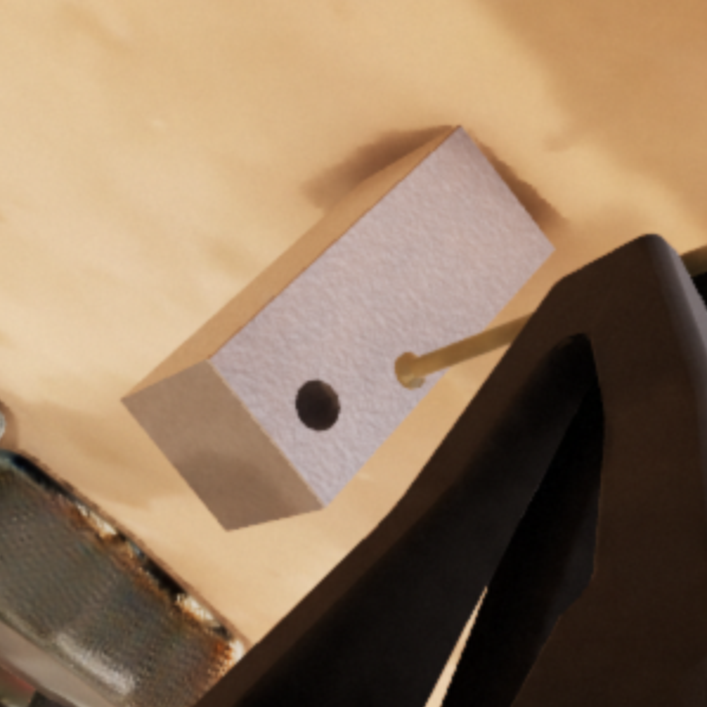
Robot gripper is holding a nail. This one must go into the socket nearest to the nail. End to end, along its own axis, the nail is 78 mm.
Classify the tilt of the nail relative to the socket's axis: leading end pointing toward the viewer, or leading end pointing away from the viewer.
Toward

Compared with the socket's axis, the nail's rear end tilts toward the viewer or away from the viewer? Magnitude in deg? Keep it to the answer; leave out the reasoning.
Away, 8.1°

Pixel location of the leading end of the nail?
(405, 372)

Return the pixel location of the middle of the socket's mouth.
(317, 405)

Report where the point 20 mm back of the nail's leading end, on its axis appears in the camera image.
(517, 329)

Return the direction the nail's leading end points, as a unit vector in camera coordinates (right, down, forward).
[-0.64, 0.36, 0.68]

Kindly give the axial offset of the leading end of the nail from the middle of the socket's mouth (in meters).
0.022 m

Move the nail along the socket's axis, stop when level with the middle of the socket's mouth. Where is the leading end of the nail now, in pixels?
(318, 403)
